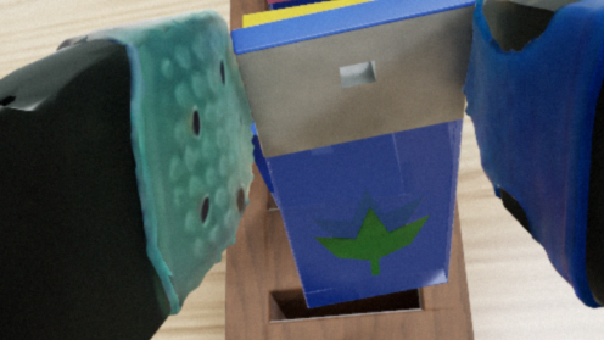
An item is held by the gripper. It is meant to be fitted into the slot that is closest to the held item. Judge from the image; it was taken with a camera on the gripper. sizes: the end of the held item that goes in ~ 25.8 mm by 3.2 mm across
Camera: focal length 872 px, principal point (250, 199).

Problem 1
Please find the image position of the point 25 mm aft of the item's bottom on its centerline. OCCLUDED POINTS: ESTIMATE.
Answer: (370, 227)
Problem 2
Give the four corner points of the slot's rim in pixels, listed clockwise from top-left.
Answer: (267, 290), (419, 276), (422, 309), (268, 322)
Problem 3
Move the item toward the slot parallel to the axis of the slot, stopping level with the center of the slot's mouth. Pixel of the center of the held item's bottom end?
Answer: (378, 296)
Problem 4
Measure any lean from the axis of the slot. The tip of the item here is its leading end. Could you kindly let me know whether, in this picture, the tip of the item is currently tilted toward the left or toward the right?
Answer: The tip is tilted toward the left.
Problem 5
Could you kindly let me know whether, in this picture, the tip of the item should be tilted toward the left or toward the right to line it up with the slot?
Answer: The tip should be tilted toward the right.
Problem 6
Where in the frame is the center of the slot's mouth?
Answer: (342, 299)
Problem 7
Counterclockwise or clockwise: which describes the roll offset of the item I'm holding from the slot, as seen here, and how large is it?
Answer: Counterclockwise, 7.9°.
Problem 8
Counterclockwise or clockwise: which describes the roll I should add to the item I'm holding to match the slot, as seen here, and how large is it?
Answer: Clockwise, 7.9°.
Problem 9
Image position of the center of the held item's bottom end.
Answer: (376, 288)
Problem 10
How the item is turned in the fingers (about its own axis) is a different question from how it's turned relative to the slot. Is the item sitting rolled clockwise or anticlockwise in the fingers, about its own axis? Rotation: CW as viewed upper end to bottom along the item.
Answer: Anticlockwise
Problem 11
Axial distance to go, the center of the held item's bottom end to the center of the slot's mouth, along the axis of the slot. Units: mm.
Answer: 4.1 mm
